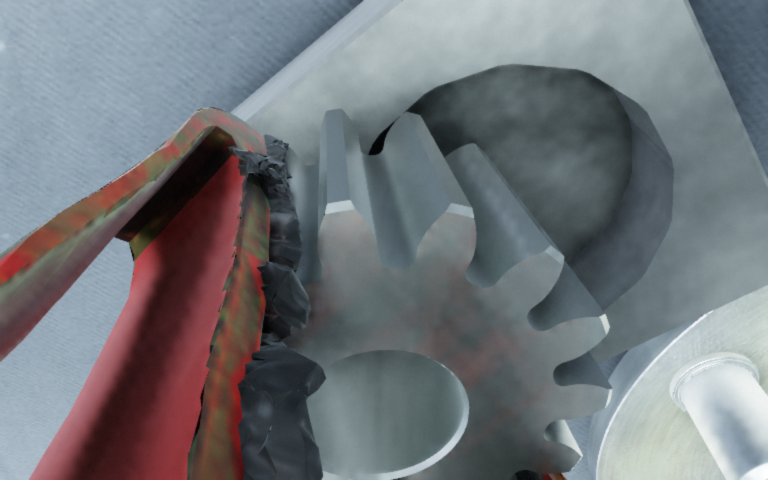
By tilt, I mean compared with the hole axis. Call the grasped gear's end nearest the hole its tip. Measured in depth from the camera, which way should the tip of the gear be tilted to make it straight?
Toward the camera
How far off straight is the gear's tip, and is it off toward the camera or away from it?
2.5°, away from the camera
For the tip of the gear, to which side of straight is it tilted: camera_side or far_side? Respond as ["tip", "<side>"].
["tip", "far_side"]
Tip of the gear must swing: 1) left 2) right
2
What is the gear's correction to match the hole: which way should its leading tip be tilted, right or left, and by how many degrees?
Right, 7.2 degrees
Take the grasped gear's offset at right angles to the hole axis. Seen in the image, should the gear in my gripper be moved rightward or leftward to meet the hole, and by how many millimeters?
Rightward, 20 mm
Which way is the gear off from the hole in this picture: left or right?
left
